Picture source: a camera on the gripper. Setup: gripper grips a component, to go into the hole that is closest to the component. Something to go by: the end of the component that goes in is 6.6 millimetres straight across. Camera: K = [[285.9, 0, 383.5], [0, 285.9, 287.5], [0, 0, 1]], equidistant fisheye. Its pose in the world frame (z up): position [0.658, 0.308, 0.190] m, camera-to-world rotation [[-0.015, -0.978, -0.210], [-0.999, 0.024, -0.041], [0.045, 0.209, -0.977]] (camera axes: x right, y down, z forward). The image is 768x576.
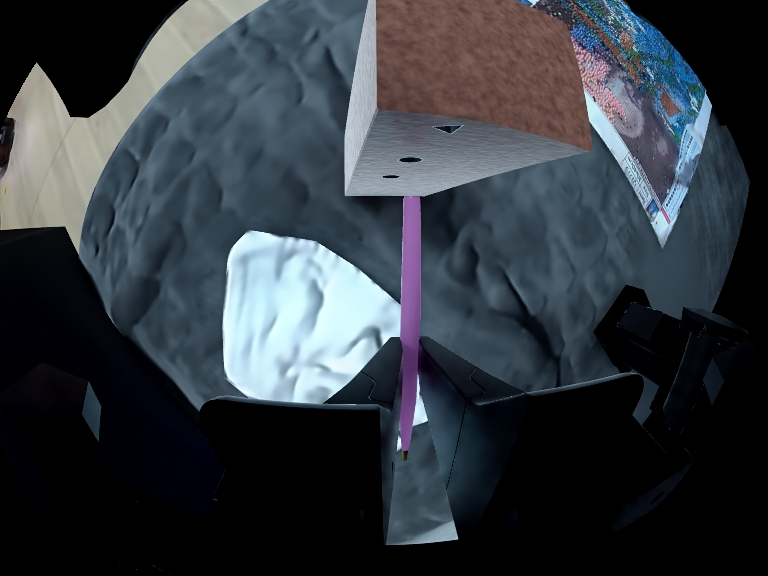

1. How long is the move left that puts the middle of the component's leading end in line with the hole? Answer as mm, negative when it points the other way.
0.2
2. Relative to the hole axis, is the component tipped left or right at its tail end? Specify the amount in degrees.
1 degree left
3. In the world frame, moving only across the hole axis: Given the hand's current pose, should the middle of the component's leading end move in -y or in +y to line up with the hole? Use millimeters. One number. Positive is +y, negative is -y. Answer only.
0.7
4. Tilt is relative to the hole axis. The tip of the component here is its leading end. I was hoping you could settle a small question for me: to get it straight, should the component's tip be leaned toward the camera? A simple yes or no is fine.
No
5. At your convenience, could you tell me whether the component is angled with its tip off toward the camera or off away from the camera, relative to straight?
Toward
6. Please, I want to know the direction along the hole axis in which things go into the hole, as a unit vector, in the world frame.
[1.00, 0.00, 0.00]
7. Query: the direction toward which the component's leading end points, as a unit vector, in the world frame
[0.99, 0.00, 0.11]
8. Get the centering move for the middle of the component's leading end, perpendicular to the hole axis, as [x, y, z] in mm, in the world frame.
[0.0, 0.7, 3.2]
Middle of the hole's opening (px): (410, 160)
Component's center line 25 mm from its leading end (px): (411, 271)
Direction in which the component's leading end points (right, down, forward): [-0.01, -0.95, -0.31]
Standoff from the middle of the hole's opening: 11.3 mm
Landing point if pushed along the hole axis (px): (411, 162)
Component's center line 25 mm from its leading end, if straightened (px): (412, 273)
